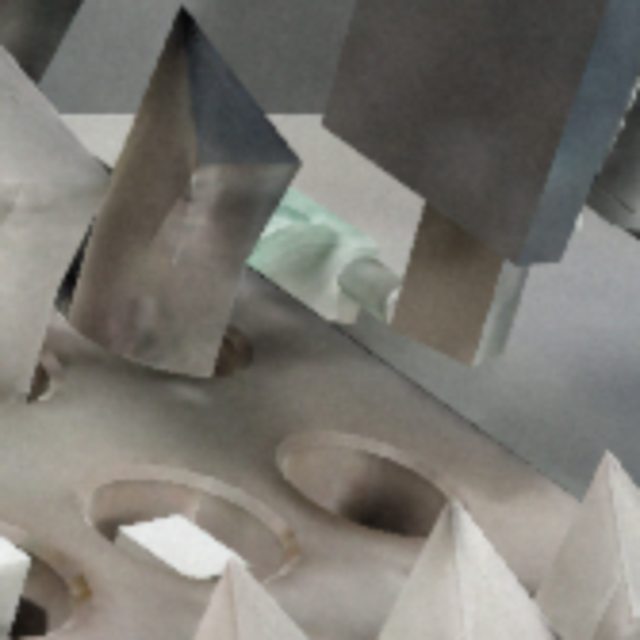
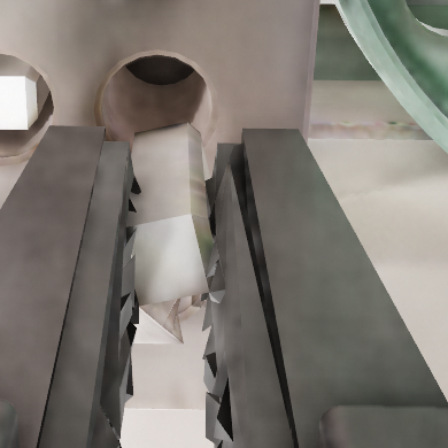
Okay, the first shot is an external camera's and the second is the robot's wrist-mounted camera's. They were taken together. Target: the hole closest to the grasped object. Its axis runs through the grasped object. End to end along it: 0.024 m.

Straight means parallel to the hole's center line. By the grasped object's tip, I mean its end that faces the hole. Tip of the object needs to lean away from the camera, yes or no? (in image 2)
No

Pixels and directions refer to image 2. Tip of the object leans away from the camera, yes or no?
Yes

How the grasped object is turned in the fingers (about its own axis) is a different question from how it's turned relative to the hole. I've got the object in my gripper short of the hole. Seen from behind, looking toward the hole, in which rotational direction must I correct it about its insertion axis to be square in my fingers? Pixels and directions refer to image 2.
Clockwise

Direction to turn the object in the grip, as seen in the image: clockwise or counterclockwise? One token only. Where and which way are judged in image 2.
clockwise

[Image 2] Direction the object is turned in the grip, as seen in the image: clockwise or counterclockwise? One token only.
counterclockwise

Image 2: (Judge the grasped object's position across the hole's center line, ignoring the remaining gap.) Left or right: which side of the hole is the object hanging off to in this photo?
right
